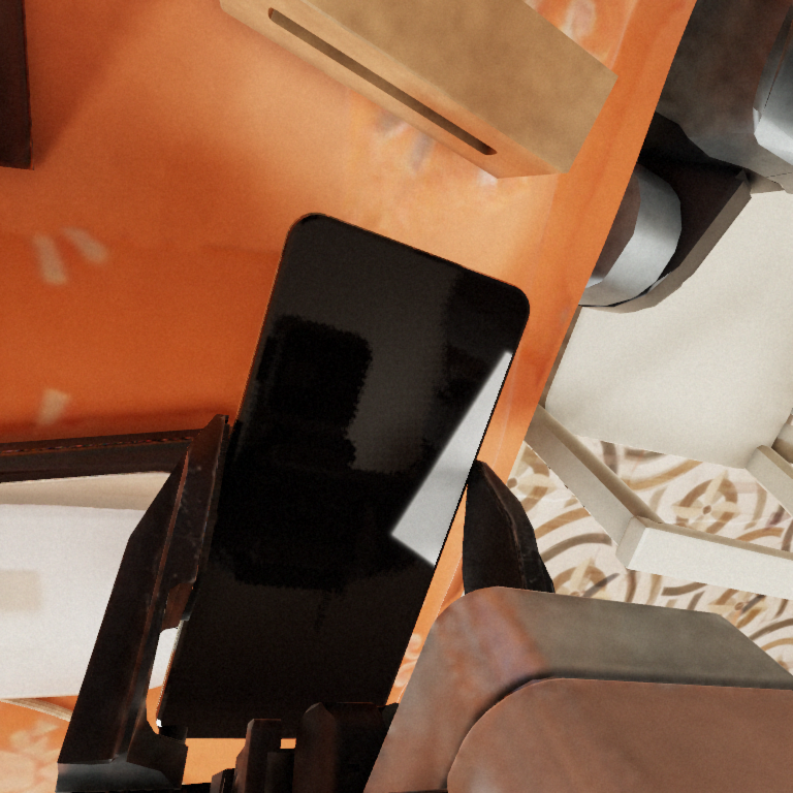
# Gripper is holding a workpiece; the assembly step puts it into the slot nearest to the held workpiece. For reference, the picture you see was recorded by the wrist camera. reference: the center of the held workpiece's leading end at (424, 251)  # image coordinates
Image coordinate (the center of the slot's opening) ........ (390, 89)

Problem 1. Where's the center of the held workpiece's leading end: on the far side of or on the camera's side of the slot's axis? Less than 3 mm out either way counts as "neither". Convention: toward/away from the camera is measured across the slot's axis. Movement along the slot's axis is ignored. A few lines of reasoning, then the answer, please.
Leading end at (424, 251), slot at (390, 89)
Gap along the axis ≈ 38.0 mm
Pushed straight in, it lands at (490, 113)
Its miss has a component of 28.4 px towards the camera
Scale that way ≈ 1.11 px/mm
Offset = 28.4 / 1.11 = 25.6 mm
So: Camera's side
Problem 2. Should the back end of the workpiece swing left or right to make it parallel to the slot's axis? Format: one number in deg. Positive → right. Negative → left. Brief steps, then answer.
Leading end at (424, 251)
50 mm back along its center line: (369, 420)
If it were straight, that would be at (349, 409)
The difference has a component of 21.7 px right
At about 3.38 px/mm, that's 21.7 / 3.38 = 6.4 mm
Its back end leans asin(6.4 / 50) = 7° that way, so its leading end points left
So: -7
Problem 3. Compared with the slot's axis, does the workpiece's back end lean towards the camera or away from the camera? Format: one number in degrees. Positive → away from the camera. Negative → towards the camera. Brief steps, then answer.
If it were straight, the workpiece would be seen about 88° from end-on
It's seen about 84° from end-on
Its back end leans 88 - 84 = 4° towards the camera, so its leading end points away from the camera
So: -4
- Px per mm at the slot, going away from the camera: 1.0
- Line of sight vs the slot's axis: 76°
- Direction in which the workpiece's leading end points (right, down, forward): [0.31, -0.93, -0.18]
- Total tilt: 8°
